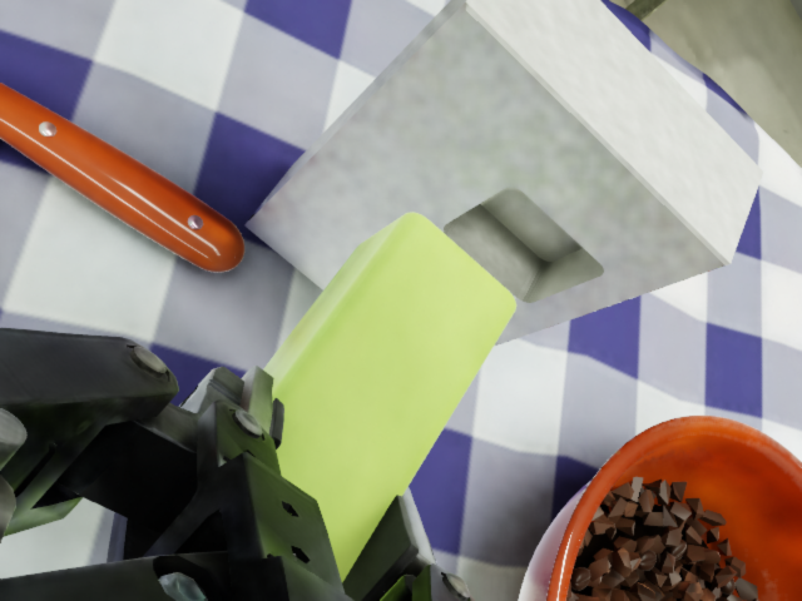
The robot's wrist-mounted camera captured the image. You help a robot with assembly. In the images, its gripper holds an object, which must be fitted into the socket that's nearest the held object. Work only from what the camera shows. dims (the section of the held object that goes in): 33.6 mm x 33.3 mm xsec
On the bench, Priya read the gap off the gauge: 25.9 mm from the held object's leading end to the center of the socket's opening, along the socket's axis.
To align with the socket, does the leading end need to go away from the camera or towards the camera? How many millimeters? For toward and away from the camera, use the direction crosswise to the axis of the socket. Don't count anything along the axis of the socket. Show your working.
Leading end at [438, 269], socket at [520, 249]
Gap along the axis ≈ 25.9 mm
Pushed straight in, it lands at [482, 195]
Its miss has a component of 28.9 px towards the camera
Scale that way ≈ 2.39 px/mm
Offset = 28.9 / 2.39 = 12.1 mm
So: 12.1 mm away
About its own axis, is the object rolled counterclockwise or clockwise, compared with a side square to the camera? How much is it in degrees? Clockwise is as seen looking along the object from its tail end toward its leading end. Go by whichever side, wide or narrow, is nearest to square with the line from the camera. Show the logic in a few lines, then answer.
Across its leading end, its midline runs from [386, 224] to [487, 312]
Square to the camera, that would run from [381, 230] to [494, 308]
So it's rolled about 14° clockwise
So: 14° clockwise
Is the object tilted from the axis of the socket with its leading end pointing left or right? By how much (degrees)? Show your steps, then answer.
Leading end at [438, 269]
50 mm back along its center line: [319, 441]
If it were straight, that would be at [332, 443]
The difference has a component of 13.5 px left
At about 4.78 px/mm, that's 13.5 / 4.78 = 2.8 mm
Its tail end leans asin(2.8 / 50) = 3° that way, so its leading end points right
So: 3° right
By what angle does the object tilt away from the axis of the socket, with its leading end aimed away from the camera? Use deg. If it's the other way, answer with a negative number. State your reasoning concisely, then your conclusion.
Leading end at [438, 269]
50 mm back along its center line: [319, 441]
If it were straight, that would be at [332, 443]
The difference has a component of 6.7 px away from the camera
At about 1.55 px/mm, that's 6.7 / 1.55 = 4.3 mm
Its tail end leans asin(4.3 / 50) = 5° that way, so its leading end points towards the camera
So: -5
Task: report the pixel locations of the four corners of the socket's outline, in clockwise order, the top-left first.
[438, 228], [513, 182], [609, 272], [526, 305]
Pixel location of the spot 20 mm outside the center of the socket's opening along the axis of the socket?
[489, 305]
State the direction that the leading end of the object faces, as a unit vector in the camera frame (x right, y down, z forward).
[0.52, -0.75, 0.41]
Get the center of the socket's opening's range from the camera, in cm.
21.6 cm
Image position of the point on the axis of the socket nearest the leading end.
[480, 323]
